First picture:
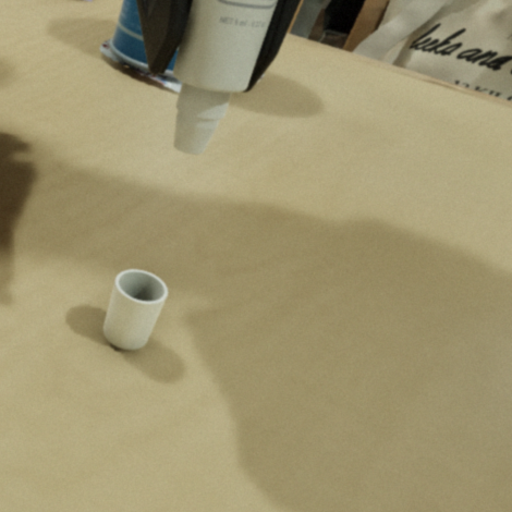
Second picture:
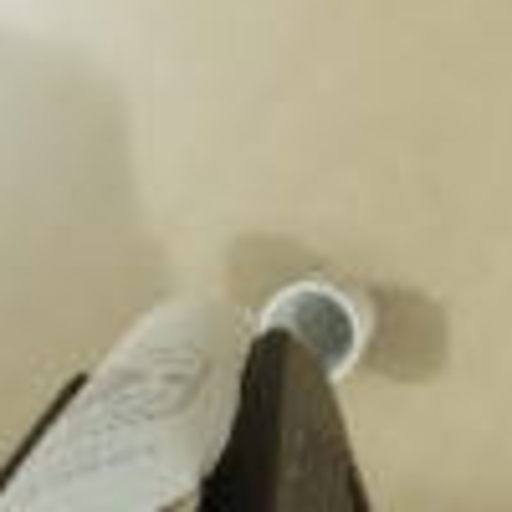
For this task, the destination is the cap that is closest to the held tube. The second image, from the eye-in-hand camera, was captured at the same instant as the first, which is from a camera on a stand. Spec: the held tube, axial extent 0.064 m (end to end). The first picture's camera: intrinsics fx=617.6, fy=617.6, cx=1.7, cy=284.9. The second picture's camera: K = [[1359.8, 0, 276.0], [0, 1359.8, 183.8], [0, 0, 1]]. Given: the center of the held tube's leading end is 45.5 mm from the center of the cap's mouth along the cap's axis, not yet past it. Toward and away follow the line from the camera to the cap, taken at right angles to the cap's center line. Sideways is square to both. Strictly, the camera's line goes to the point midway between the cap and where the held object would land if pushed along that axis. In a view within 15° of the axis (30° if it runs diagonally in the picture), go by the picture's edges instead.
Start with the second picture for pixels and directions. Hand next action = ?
Tilt the held tube's back end 5.5 degrees toward the top of the picture, pivoting on its leading end. Move the held tube 7.0 mm toward the bottom of the picture. Then slide it straight in.

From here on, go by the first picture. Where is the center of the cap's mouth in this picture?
[141, 286]

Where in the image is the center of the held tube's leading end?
[187, 150]

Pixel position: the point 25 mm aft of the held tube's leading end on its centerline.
[222, 34]

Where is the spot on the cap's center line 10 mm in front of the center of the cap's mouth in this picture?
[150, 257]

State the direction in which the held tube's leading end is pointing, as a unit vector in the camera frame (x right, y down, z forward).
[-0.12, 0.82, 0.55]

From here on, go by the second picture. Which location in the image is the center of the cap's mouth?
[309, 334]

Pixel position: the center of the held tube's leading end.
[235, 333]

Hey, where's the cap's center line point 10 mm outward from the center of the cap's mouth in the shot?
[296, 345]

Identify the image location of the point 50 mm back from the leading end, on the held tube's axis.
[94, 494]

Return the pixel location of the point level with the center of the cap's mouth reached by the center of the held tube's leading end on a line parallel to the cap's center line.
[309, 286]

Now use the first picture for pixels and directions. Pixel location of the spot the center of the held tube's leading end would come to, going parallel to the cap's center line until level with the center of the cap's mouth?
[137, 301]

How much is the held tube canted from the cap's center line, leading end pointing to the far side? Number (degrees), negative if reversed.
-5.4

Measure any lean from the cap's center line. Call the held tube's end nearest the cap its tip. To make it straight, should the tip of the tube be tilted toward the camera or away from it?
The tip should be tilted 5.4° away from the camera.

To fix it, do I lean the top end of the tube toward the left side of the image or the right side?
Right side

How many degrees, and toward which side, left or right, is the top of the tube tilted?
1.6 degrees, left
